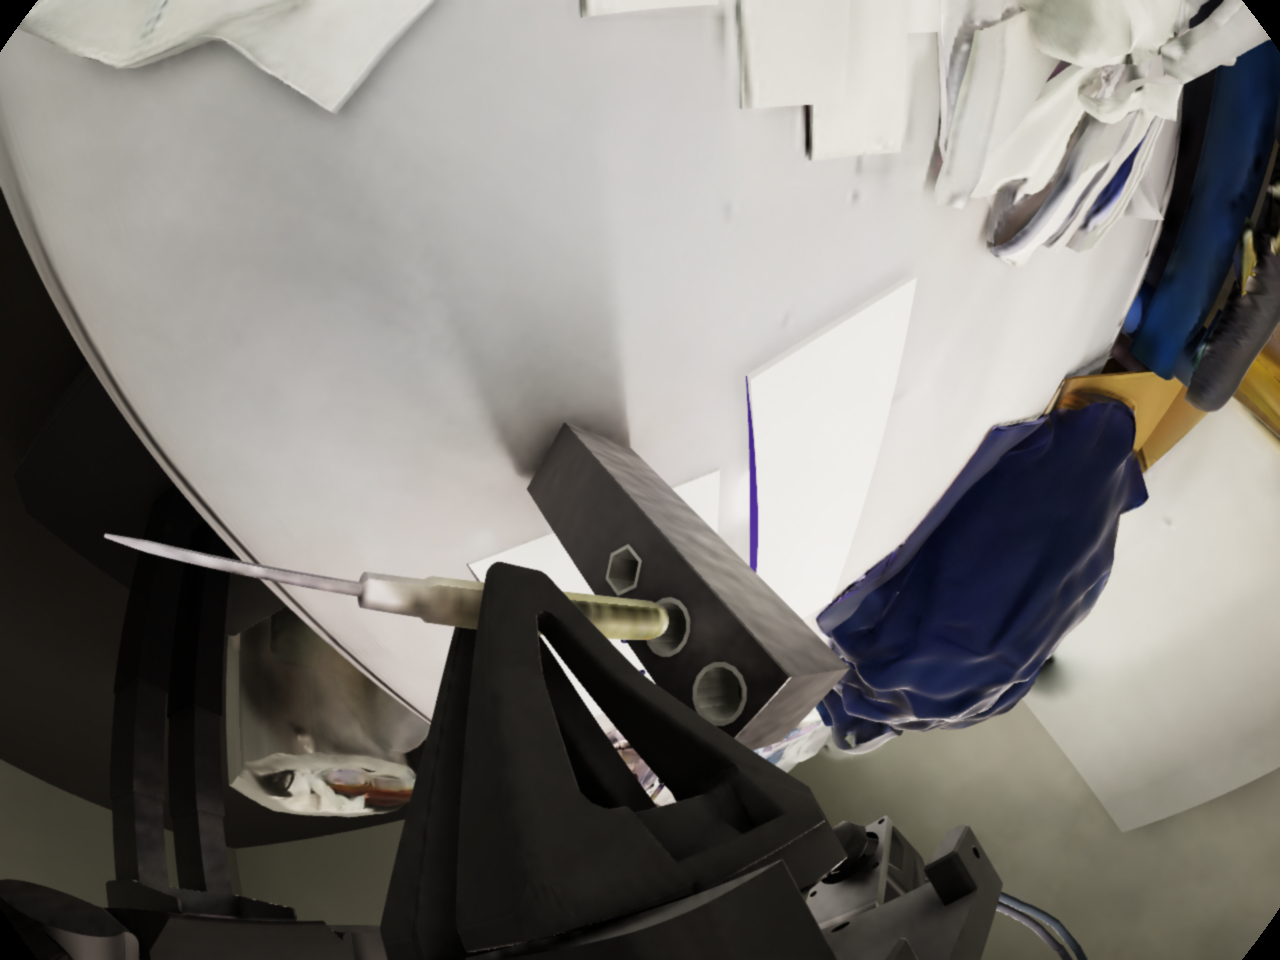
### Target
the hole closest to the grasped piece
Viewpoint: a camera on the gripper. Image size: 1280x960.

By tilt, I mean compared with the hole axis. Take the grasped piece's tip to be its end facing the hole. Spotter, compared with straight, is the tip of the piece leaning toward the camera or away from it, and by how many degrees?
Away from the camera, 3°
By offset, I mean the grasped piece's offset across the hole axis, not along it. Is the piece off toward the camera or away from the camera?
toward the camera
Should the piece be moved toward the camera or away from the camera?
away from the camera
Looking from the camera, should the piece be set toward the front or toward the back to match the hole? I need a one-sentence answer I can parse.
It should be set toward the back.
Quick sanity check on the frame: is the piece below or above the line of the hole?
Above
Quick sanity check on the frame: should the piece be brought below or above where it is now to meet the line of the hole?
Below
